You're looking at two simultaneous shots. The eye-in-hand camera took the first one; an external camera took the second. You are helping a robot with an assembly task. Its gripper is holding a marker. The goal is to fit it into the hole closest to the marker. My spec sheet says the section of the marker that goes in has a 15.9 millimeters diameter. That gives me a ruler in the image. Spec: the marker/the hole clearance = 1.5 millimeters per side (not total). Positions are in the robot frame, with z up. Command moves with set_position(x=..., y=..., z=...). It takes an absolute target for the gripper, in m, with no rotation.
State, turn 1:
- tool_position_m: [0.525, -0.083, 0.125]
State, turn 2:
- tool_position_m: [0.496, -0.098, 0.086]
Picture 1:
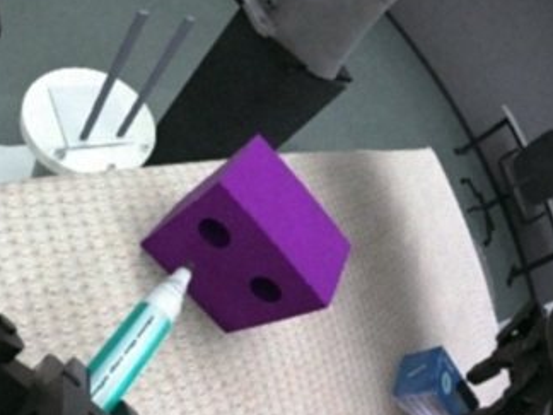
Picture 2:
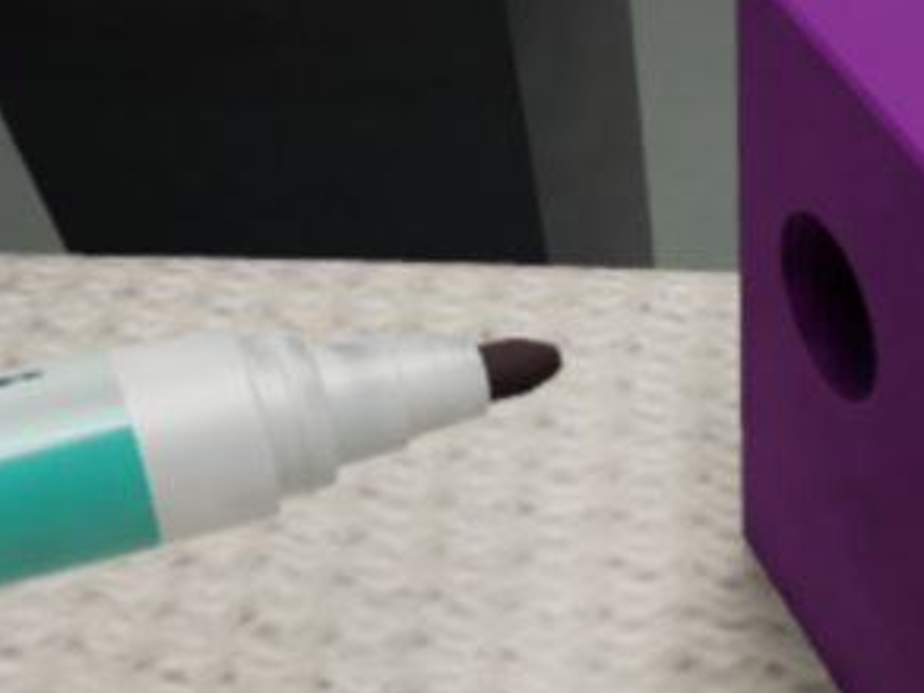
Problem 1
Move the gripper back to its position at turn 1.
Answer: set_position(x=0.525, y=-0.083, z=0.125)
